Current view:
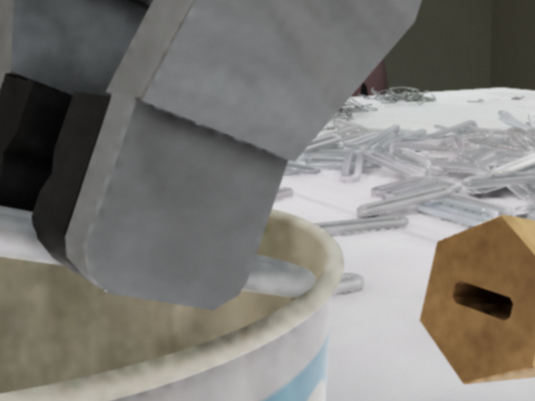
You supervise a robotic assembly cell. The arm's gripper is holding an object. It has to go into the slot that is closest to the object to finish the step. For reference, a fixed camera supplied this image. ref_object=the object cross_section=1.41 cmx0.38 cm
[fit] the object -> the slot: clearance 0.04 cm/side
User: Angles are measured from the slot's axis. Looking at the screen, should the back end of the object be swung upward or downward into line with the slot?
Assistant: downward
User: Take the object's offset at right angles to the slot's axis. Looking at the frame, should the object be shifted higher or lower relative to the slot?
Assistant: Lower
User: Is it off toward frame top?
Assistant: Yes
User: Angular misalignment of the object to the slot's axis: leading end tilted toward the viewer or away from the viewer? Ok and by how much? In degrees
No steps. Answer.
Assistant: 0°
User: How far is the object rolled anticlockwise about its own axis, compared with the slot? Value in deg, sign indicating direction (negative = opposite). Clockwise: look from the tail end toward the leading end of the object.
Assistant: 1
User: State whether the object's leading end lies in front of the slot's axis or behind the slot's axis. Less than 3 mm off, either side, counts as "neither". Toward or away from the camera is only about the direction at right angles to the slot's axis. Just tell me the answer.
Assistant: neither
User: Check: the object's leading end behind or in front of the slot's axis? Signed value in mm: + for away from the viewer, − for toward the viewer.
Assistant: -0.4
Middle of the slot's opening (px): (481,300)
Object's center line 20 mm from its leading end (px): (184,260)
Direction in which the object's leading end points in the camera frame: [0.64, 0.17, 0.75]
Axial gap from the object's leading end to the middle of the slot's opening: 44.3 mm
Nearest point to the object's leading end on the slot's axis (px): (302,292)
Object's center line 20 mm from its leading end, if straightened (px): (183,273)
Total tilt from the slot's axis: 5°
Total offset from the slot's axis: 2.0 mm
